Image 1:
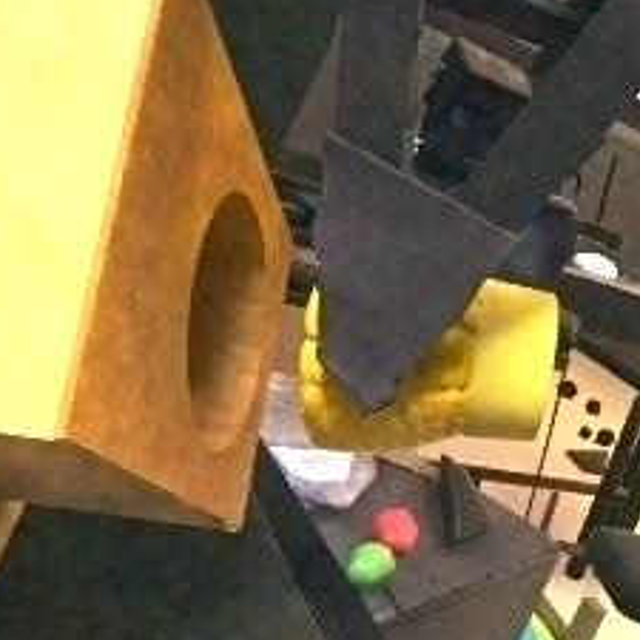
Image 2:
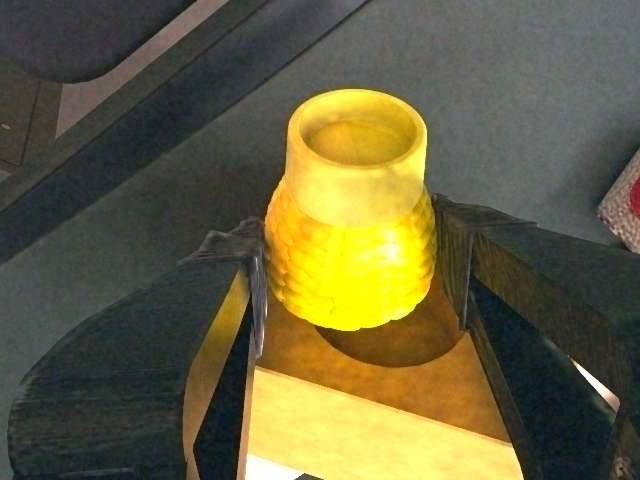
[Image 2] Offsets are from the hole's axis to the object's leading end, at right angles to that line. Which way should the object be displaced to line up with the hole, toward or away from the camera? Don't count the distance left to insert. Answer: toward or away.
away
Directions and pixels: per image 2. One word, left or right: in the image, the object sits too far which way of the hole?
left
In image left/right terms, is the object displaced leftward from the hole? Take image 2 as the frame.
Yes
